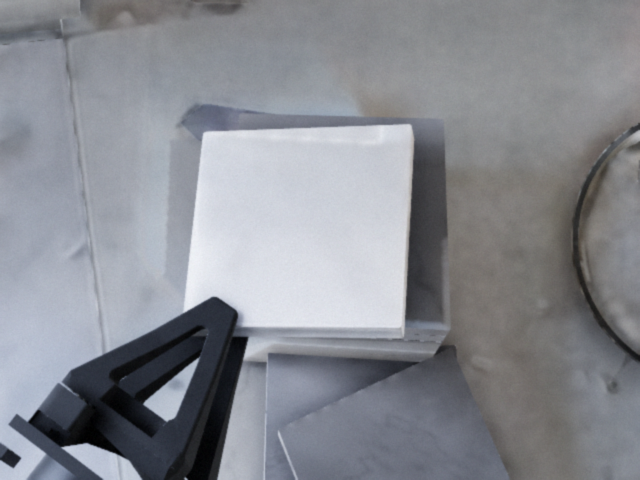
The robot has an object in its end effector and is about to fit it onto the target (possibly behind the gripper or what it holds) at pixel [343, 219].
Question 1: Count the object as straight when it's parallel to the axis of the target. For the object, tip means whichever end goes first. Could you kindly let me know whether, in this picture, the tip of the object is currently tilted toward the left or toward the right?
The tip is tilted toward the right.
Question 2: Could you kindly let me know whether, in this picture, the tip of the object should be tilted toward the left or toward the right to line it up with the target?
The tip should be tilted toward the left.
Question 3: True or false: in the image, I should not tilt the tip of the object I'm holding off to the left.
False
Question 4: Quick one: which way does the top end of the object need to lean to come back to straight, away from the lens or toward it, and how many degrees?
Toward the lens, 3°
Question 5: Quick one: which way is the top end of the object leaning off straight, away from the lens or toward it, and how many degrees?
Away from the lens, 3°
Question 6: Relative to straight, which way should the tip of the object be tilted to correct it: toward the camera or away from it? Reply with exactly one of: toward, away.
away
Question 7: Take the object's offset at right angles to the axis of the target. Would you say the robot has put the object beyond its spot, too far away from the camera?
No
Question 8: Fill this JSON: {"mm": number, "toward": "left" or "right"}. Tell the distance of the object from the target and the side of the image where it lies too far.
{"mm": 17.4, "toward": "left"}
